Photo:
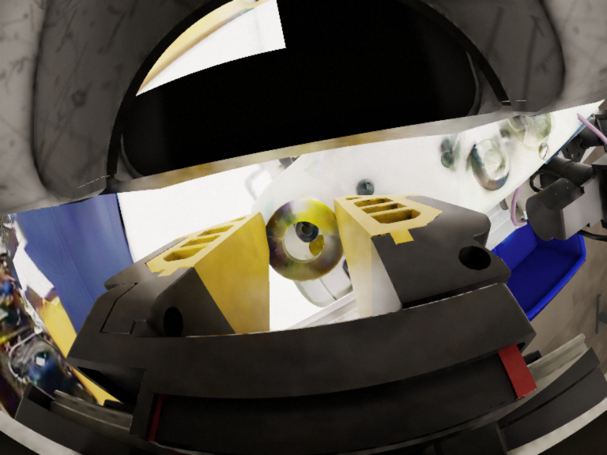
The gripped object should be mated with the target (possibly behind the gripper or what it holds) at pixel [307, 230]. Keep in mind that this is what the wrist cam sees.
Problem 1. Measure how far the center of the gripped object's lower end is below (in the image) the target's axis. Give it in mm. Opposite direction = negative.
4

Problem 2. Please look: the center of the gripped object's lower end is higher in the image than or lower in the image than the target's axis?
lower
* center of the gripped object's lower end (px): (303, 239)
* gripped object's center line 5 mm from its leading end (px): (302, 242)

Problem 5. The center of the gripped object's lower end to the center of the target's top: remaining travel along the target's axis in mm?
Can't tell exactly from nearly end-on: about 0 to 8 mm. A look from the side would settle it.
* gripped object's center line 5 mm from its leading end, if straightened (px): (302, 242)
